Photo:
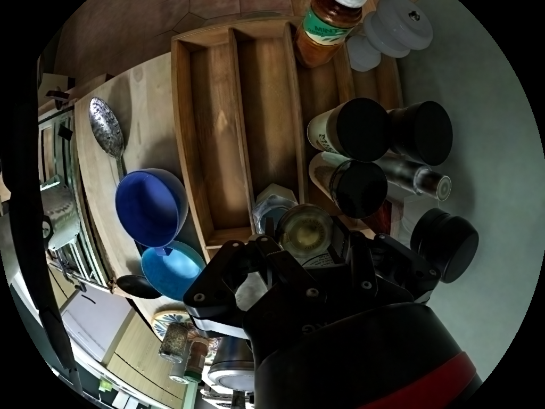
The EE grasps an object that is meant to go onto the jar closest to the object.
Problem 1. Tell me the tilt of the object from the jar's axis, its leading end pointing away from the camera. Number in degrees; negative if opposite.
3

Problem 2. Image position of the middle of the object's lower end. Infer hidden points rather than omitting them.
(305, 231)

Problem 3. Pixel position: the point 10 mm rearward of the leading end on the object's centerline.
(307, 236)

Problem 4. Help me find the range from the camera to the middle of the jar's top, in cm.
18.2 cm

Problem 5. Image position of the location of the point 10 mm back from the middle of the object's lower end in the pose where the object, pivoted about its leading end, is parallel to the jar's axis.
(307, 237)

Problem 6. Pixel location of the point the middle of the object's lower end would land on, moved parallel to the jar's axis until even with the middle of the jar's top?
(301, 221)
